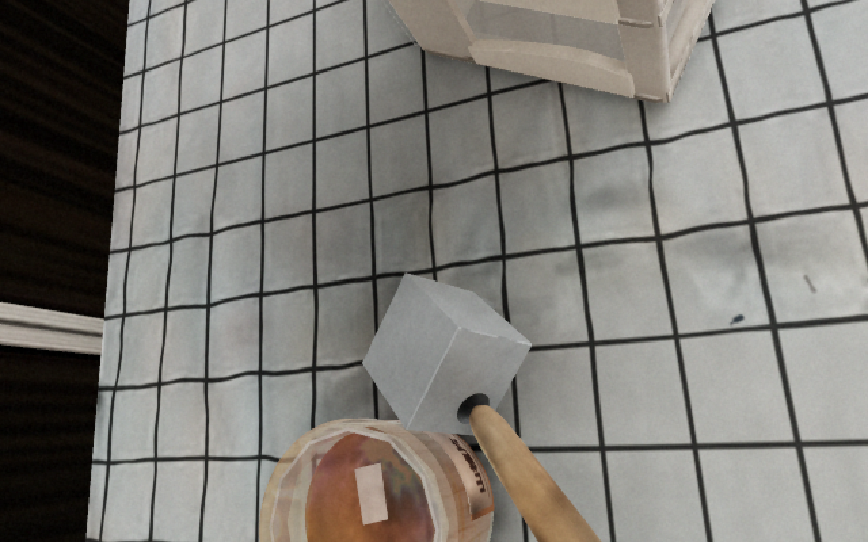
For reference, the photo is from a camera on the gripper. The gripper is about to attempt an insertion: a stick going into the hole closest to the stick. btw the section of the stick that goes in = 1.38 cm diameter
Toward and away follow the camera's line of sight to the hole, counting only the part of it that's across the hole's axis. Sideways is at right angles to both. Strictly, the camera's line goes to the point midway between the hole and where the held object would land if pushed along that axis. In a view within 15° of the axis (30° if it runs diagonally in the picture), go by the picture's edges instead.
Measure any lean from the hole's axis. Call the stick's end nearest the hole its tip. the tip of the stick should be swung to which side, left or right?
left
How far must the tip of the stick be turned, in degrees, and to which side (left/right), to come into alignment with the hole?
3 degrees, left
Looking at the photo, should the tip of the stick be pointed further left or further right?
It should be pointed further left.
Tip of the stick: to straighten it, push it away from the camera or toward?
Toward
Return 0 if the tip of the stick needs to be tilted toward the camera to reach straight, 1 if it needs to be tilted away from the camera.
0
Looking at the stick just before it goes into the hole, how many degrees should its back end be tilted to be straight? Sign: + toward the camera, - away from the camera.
-11°
